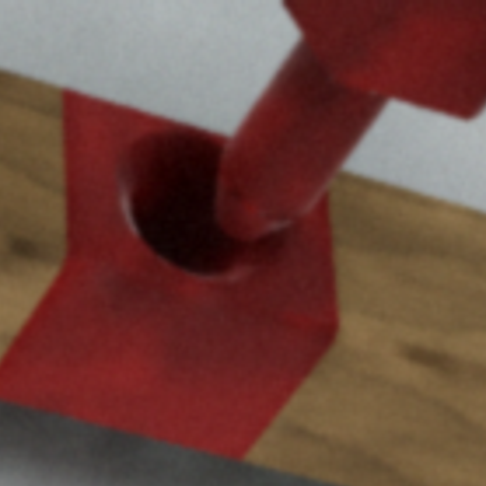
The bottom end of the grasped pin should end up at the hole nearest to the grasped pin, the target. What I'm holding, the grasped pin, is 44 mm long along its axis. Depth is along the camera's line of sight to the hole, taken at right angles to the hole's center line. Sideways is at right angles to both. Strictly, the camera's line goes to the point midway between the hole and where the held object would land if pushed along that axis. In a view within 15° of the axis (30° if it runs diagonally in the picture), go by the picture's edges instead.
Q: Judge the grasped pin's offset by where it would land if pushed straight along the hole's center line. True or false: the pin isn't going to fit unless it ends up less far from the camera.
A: False
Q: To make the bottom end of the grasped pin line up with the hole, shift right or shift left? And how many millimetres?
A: 2.6 mm left
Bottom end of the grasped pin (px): [235, 223]
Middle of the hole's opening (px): [200, 206]
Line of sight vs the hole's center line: 48°
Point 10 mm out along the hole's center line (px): [266, 113]
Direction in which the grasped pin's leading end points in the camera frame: [-0.44, 0.52, 0.73]
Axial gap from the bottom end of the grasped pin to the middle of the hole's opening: 2.5 mm
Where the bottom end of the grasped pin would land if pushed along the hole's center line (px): [218, 247]
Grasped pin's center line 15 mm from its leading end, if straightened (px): [338, 80]
